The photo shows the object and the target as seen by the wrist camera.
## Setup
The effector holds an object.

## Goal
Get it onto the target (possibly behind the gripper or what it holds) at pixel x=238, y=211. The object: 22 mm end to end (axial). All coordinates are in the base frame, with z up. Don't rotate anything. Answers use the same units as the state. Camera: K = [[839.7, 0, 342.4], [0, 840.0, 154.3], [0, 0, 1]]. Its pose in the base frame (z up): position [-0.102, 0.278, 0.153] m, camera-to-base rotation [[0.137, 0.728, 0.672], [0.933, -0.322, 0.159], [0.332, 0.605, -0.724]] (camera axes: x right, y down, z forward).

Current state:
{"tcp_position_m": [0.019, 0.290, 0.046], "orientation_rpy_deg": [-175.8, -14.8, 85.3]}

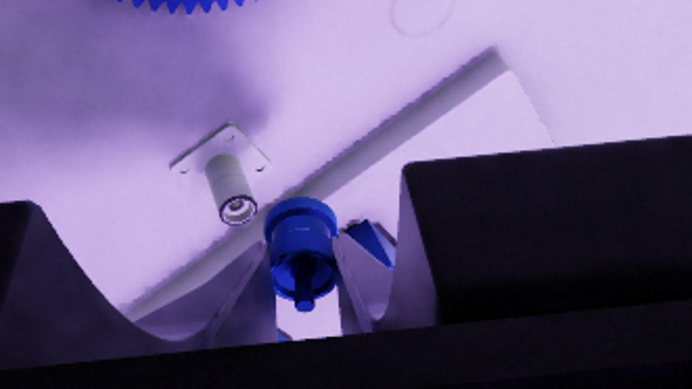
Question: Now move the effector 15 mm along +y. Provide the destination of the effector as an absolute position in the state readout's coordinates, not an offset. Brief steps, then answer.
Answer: Now at [0.019, 0.290, 0.046]
Move by [0.000, 0.015, 0.000]
x: 0.019 + 0.000 = 0.019
y: 0.290 + 0.015 = 0.305
z: 0.046 + 0.000 = 0.046
Answer: [0.019, 0.305, 0.046]
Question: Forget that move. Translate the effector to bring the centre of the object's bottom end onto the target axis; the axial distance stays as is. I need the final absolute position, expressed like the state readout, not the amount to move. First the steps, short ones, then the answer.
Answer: Now at [0.019, 0.290, 0.046]
Move by [0.004, -0.011, 0.000]
x: 0.019 + 0.004 = 0.023
y: 0.290 - 0.011 = 0.279
z: 0.046 + 0.000 = 0.046
Answer: [0.023, 0.279, 0.046]
